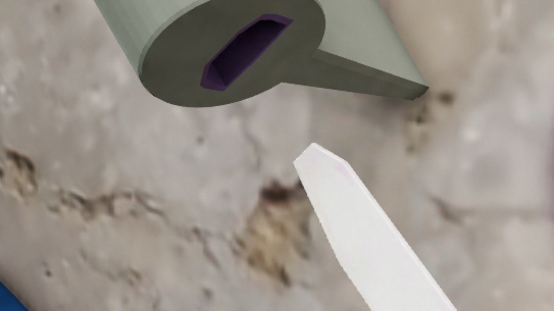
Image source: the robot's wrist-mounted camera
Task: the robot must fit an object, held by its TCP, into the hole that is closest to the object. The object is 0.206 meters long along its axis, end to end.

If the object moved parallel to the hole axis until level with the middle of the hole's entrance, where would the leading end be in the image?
(260, 78)

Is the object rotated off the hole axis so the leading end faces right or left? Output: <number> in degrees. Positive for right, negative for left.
-4

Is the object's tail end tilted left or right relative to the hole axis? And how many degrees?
4° right

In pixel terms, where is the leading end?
(303, 152)

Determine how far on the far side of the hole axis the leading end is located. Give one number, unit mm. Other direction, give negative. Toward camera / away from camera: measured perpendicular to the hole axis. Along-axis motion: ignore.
+11.8

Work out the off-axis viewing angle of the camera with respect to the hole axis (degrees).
60

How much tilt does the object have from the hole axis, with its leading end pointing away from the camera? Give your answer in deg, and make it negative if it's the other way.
-1

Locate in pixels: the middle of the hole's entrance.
(240, 53)
